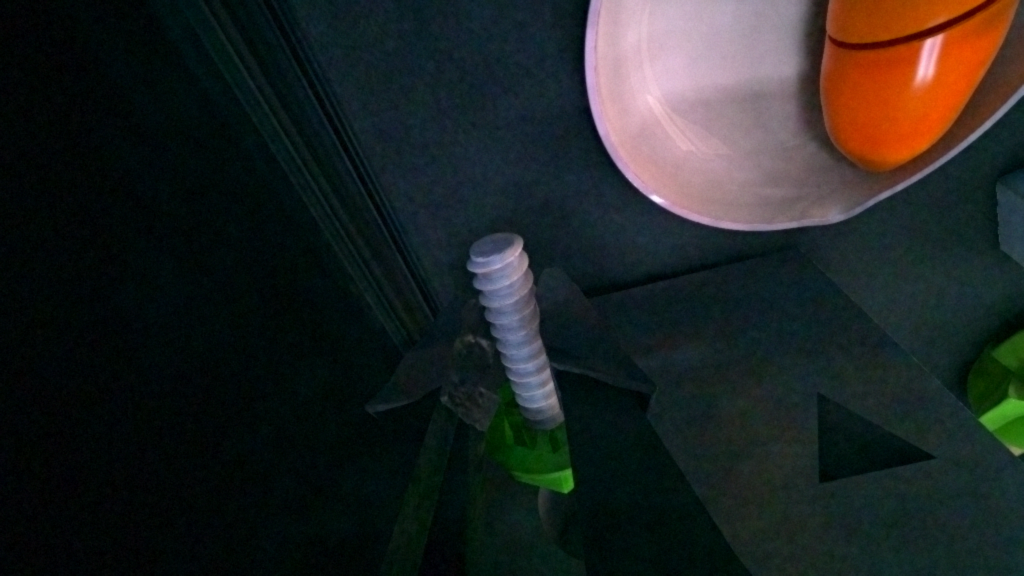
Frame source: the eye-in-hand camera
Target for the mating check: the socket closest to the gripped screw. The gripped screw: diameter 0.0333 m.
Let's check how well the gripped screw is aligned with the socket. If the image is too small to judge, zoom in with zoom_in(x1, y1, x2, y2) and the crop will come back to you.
zoom_in(310, 26, 860, 576)
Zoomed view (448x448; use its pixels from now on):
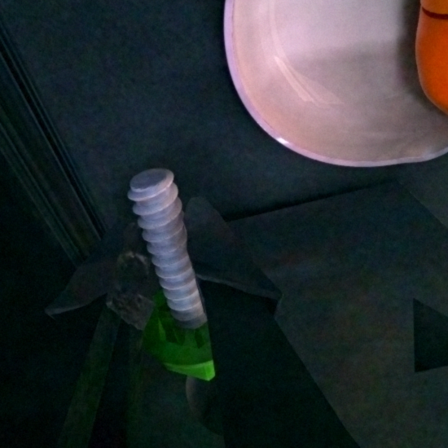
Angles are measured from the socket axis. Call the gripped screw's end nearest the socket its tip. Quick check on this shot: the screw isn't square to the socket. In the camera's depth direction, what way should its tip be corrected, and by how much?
Away from the camera, 7°
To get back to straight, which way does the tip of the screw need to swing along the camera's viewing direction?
Away from the camera
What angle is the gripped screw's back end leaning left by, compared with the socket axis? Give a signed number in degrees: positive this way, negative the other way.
1
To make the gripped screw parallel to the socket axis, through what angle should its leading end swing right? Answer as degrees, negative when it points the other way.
-1
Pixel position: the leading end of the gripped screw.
[201, 342]
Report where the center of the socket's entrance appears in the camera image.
[235, 384]
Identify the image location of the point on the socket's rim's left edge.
[186, 396]
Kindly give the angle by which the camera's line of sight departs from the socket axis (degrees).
26
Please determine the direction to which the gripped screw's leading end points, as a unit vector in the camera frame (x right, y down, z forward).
[0.26, 0.81, 0.52]
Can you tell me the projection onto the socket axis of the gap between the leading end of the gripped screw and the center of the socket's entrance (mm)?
26.3
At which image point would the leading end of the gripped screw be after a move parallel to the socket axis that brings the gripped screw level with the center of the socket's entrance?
[214, 383]
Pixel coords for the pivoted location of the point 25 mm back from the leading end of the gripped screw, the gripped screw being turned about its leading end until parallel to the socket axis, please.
[186, 292]
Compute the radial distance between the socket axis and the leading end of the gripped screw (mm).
7.3
